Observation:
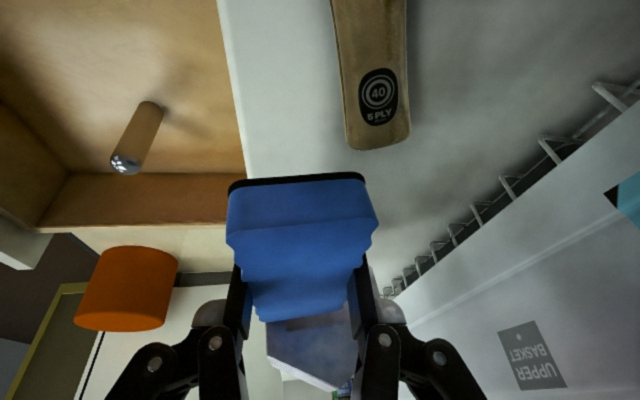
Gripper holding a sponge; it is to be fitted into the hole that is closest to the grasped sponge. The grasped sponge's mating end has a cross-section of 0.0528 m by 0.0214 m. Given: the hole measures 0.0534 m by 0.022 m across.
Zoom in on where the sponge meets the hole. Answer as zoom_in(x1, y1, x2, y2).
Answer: zoom_in(160, 180, 380, 400)
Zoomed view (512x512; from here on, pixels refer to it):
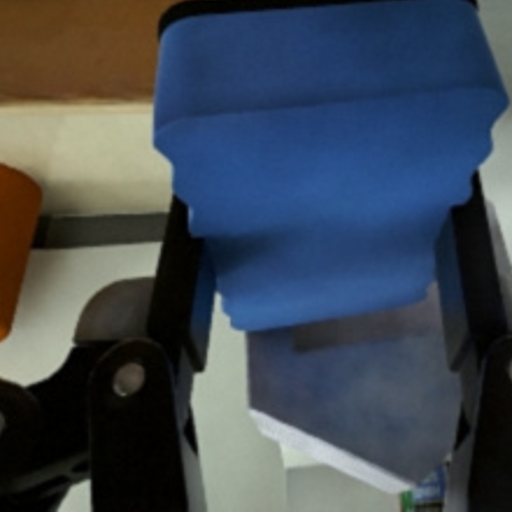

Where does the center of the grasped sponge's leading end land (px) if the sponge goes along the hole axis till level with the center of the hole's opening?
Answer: [327, 281]

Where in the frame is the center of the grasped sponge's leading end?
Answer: [327, 279]

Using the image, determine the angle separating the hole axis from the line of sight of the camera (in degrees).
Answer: 16.1°

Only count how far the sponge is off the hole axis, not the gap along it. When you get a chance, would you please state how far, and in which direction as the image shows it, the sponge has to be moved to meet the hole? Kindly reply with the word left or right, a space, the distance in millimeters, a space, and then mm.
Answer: right 16 mm

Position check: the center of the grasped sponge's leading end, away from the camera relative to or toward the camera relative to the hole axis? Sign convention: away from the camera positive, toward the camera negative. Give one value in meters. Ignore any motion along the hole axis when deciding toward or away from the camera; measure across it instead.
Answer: 0.001

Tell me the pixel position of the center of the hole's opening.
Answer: [384, 295]

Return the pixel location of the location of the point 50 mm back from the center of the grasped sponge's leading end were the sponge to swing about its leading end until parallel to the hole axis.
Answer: [332, 210]

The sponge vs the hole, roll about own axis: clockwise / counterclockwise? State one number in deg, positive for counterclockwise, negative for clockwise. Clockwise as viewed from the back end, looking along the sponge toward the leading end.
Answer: 0.3

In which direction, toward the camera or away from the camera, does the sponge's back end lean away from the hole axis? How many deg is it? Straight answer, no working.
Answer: away, 1.5°

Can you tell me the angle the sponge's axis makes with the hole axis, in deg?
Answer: 1.9°
